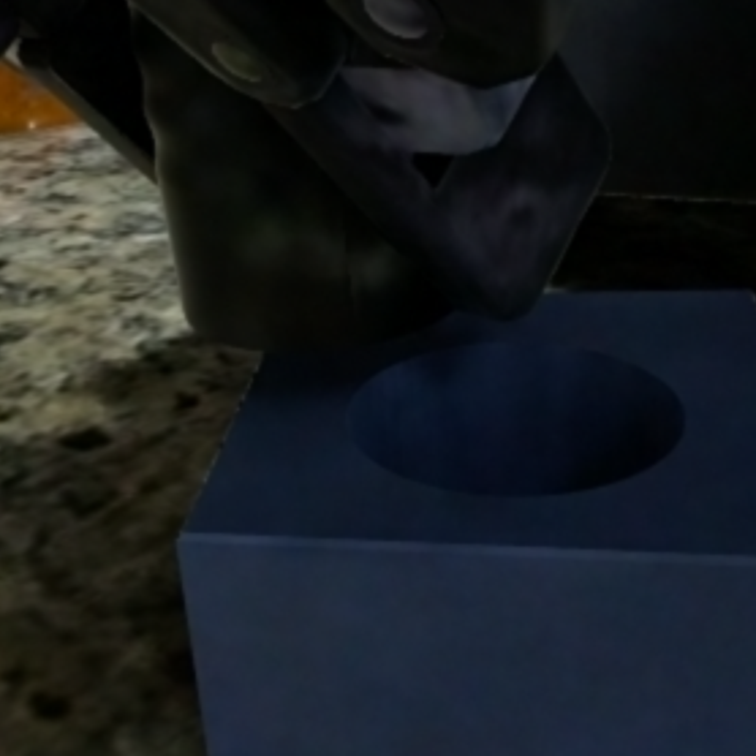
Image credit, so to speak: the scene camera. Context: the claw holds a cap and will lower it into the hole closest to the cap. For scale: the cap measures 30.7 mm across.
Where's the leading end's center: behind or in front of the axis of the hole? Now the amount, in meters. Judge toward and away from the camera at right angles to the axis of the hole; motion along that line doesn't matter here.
Behind, 0.0106 m

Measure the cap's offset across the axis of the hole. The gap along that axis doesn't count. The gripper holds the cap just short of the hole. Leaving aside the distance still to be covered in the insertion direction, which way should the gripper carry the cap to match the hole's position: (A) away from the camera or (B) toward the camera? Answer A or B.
B

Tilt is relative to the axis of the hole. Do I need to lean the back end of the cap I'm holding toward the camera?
No.

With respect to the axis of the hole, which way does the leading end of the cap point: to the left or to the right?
Right

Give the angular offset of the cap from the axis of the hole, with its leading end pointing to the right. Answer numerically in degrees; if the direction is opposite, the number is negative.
2

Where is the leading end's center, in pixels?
(328, 283)

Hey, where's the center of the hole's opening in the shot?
(509, 410)

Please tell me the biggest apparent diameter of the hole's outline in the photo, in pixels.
340 px

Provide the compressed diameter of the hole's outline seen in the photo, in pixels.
154 px

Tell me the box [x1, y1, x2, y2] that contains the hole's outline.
[345, 342, 685, 496]

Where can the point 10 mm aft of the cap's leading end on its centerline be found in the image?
(316, 193)

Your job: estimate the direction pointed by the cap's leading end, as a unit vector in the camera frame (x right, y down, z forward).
[0.17, 0.89, 0.43]

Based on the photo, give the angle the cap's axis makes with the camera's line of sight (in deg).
66°

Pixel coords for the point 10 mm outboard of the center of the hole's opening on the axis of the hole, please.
(507, 315)

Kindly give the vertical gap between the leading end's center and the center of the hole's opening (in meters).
0.0100 m

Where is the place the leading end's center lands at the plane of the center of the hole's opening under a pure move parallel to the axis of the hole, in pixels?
(335, 370)
